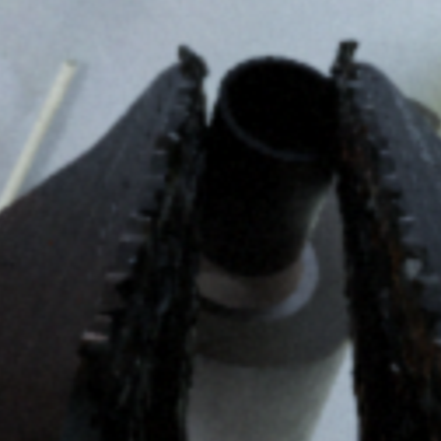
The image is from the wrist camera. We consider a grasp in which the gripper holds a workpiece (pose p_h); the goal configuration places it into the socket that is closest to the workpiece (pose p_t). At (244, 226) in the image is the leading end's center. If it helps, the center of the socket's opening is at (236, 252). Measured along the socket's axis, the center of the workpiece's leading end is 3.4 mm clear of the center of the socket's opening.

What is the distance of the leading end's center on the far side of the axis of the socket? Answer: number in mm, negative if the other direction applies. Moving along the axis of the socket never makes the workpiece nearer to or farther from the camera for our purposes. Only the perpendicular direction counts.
1.7

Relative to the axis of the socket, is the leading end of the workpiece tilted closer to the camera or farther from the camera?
Farther

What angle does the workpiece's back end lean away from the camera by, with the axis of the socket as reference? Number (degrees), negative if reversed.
-8

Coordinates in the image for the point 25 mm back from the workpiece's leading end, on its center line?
(285, 106)

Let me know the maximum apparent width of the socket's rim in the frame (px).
141 px

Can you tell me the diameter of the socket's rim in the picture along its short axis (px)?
102 px

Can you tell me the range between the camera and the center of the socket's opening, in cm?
15.7 cm

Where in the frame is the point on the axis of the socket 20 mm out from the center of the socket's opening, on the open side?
(270, 145)

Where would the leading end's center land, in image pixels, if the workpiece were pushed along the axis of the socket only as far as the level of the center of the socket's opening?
(238, 244)

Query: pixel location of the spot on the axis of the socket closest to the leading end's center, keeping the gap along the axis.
(242, 235)
